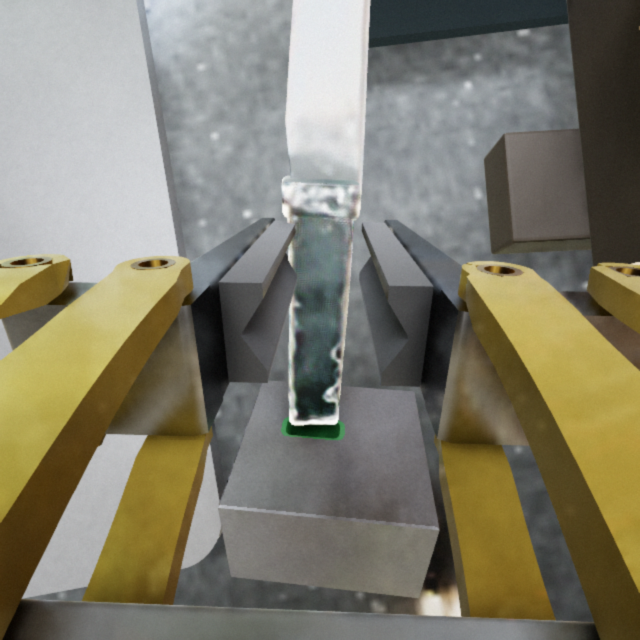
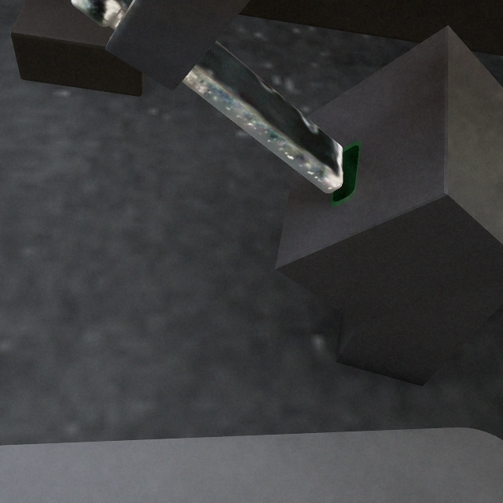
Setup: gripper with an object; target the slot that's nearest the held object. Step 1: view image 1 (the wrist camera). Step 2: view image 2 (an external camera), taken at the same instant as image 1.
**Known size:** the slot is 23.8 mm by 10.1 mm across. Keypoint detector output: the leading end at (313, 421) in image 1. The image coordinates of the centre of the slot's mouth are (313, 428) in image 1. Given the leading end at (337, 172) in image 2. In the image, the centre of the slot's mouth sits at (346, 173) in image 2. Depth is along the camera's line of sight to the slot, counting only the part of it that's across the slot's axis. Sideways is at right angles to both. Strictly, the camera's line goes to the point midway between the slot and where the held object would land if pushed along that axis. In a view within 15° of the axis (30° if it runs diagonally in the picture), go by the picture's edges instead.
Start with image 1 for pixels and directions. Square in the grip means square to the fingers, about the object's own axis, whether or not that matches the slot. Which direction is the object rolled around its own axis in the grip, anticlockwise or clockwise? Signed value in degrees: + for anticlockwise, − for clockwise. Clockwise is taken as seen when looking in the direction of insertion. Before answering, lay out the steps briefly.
Across its leading end, its midline runs from (290, 421) to (337, 420)
Square in the fingers, that would run from (290, 419) to (337, 422)
So it's rolled about 5° anticlockwise
Answer: 5
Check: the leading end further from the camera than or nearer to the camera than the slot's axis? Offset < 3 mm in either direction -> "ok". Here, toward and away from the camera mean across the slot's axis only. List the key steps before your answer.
Image 1: leading end at (313, 421), slot at (313, 428)
Image 2: leading end at (337, 172), slot at (346, 173)
Let g be the gap along the axis, d the offset away from image 1's camera, and s the offset to the right in image 1
s ≈ 0.2 mm
In image 1 it looks 3.0 mm out along the axis: 0.69 g + 0.72 d = 3.0
In image 2 it looks 1.6 mm across the axis (down is positive): 0.84 d - 0.55 s = 1.6
Solving: g = 2.2 mm, d = 2.0 mm
Answer: ok
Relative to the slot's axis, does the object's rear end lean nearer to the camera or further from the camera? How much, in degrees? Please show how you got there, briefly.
Leading end at (313, 421)
50 mm back along its center line: (316, 323)
If it were straight, that would be at (315, 324)
The difference has a component of 0.9 px further from the camera
At about 1.35 px/mm, that's 0.9 / 1.35 = 0.7 mm
Its rear end leans asin(0.7 / 50) = 1° that way, so its leading end points nearer to the camera
Answer: 1° further
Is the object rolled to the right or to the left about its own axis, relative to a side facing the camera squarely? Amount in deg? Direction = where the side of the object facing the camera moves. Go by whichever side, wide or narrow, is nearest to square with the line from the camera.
3° right
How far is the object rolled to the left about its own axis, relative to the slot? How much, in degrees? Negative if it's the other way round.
-8
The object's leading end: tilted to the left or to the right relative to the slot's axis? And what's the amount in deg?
1° left
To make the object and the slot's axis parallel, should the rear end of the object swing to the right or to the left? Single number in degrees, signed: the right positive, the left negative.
-1
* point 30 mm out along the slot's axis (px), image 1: (313, 374)
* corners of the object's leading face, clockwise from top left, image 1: (290, 415), (336, 414), (337, 427), (289, 427)
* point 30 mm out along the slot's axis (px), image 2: (286, 124)
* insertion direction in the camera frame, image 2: [0.73, 0.48, 0.48]
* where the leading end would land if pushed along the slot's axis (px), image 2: (341, 175)
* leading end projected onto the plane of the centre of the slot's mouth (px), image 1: (313, 424)
